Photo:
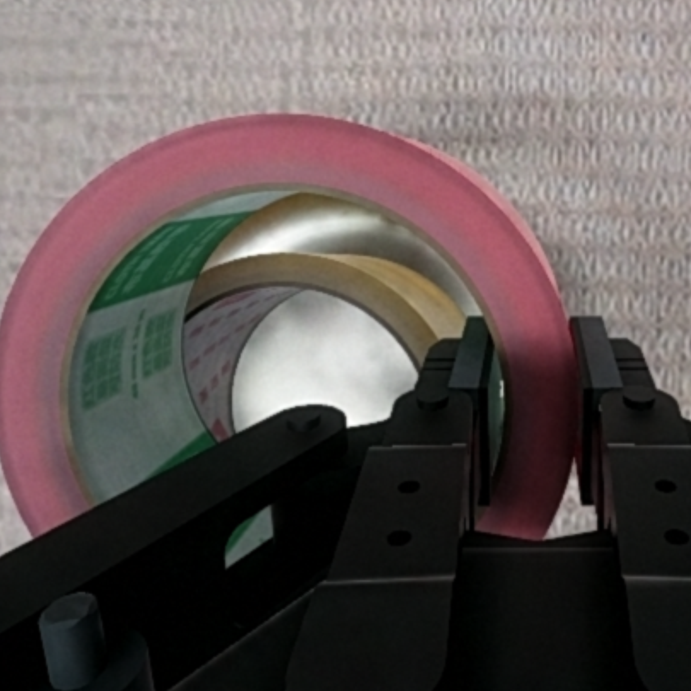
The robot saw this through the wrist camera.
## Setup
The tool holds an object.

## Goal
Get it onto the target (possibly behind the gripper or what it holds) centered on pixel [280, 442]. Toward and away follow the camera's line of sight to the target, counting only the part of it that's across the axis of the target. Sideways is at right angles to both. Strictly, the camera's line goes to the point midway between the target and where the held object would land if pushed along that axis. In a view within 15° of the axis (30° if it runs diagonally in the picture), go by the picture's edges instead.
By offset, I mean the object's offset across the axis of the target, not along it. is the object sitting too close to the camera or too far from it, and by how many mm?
too close to the camera, 27.7 mm
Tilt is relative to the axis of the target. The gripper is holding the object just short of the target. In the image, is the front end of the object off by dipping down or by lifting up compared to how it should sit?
up
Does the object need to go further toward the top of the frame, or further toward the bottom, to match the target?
Further toward the bottom
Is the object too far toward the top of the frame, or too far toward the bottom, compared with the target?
Too far toward the top
